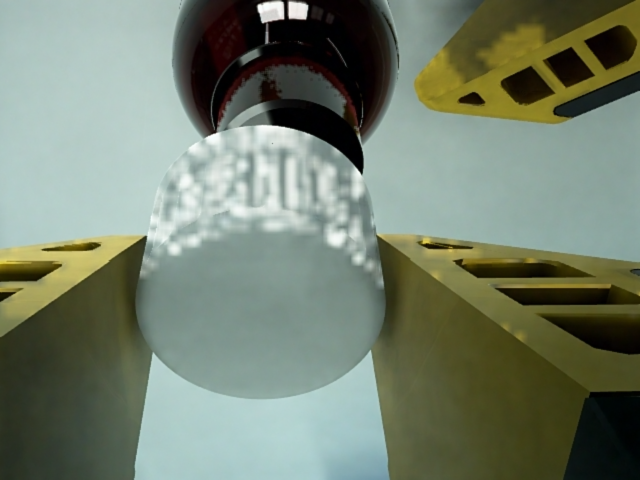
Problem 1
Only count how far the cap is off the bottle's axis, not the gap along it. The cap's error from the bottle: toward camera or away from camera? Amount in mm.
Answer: Toward camera, 7.7 mm.
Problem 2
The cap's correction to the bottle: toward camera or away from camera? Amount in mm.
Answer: Away from camera, 7.7 mm.
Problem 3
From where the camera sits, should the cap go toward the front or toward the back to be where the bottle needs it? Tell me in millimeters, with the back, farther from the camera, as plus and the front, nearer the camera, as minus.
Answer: +7.7 mm
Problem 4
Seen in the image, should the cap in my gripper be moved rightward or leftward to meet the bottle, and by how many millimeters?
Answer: Rightward, 3.7 mm
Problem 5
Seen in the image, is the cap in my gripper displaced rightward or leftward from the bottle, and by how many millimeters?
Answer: Leftward, 3.7 mm
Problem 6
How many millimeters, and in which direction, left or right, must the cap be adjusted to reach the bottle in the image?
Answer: 3.7 mm, right
